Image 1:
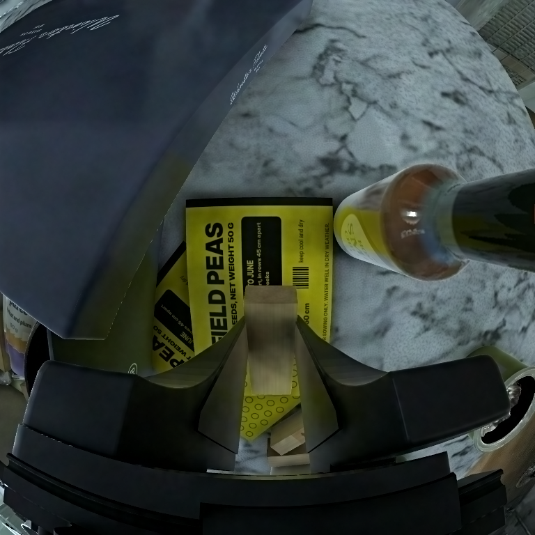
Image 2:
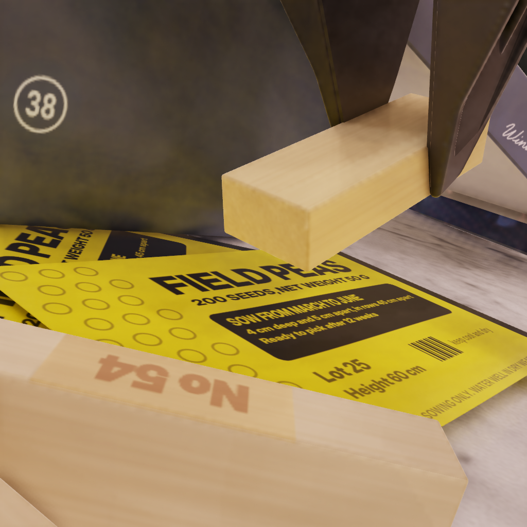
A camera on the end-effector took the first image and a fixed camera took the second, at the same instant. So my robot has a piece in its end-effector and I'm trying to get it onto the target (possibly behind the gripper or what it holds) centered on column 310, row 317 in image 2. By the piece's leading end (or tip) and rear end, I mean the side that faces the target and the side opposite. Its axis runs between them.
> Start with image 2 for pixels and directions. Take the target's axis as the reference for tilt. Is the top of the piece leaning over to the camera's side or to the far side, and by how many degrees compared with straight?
To the camera's side, 20 degrees.

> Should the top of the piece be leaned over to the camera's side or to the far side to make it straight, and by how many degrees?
To the far side, 20 degrees.

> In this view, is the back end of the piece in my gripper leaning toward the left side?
Yes

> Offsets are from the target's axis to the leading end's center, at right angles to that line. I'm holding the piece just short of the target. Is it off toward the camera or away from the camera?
It's off toward the camera.

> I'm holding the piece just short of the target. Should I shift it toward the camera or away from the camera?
I should shift it away from the camera.

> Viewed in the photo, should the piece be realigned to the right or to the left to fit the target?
Left

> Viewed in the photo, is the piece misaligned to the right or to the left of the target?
Right
